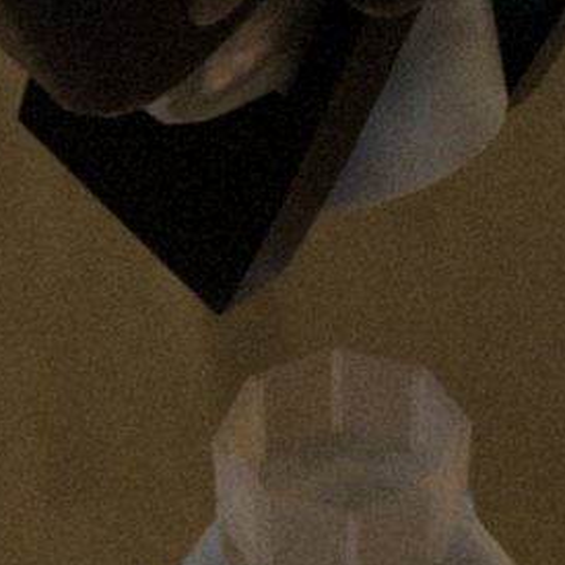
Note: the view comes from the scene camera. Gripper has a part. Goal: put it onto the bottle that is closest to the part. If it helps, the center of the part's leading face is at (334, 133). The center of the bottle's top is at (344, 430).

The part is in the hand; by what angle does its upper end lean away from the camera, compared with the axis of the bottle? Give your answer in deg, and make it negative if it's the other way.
+6
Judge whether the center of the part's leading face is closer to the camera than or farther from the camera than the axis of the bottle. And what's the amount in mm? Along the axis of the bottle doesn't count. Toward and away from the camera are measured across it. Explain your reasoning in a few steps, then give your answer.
Lower end at (334, 133), bottle at (344, 430)
Gap along the axis ≈ 30.3 mm
Pushed straight on, it lands at (335, 407)
Its miss has a component of 22.6 px farther from the camera
Scale that way ≈ 7.46 px/mm
Offset = 22.6 / 7.46 = 3.0 mm
So: 3.0 mm farther
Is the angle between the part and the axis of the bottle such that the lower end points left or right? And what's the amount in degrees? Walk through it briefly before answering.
Lower end at (334, 133)
10 mm back along its center line: (308, 18)
If it were straight, that would be at (333, 24)
The difference has a component of 25.2 px left
At about 13.39 px/mm, that's 25.2 / 13.39 = 1.9 mm
Its upper end leans asin(1.9 / 10) = 11° that way, so its lower end points right
So: 11° right
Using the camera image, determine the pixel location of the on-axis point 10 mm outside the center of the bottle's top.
(344, 347)
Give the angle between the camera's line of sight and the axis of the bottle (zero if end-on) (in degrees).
46
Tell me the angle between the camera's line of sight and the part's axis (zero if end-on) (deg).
64
